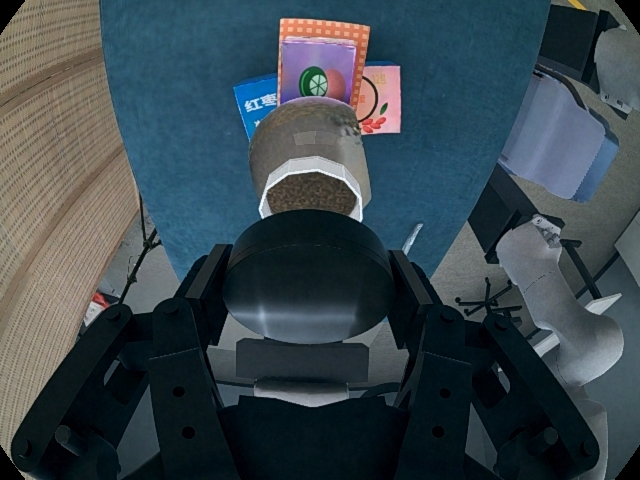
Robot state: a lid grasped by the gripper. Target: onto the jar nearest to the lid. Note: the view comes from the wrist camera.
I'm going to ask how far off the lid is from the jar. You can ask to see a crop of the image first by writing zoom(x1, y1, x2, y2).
zoom(190, 90, 450, 350)
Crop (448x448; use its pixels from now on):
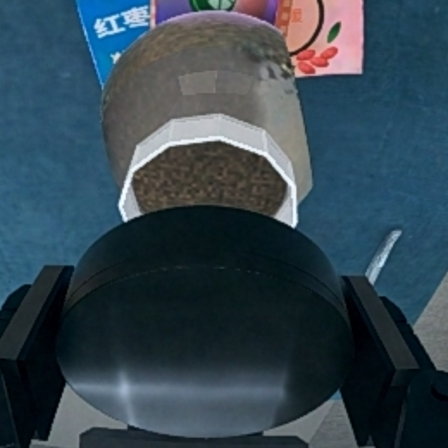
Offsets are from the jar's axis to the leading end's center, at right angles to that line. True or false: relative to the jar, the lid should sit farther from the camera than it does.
True
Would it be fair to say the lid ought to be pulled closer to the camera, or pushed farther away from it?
pushed
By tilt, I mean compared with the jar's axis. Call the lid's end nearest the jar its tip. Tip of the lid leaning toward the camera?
No
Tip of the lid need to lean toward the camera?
Yes
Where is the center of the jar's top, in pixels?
[208, 214]
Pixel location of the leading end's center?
[205, 315]
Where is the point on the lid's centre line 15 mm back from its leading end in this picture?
[204, 368]
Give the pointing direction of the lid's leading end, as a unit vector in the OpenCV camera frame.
[-0.02, -0.67, 0.74]
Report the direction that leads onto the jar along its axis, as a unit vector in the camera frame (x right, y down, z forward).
[-0.01, -0.72, 0.69]
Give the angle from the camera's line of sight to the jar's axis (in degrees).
41°
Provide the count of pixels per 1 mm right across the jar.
3.1
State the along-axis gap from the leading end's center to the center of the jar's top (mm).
46.1 mm
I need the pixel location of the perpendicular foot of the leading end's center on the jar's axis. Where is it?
[205, 334]
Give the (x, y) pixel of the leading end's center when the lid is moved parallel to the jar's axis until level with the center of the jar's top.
[208, 194]
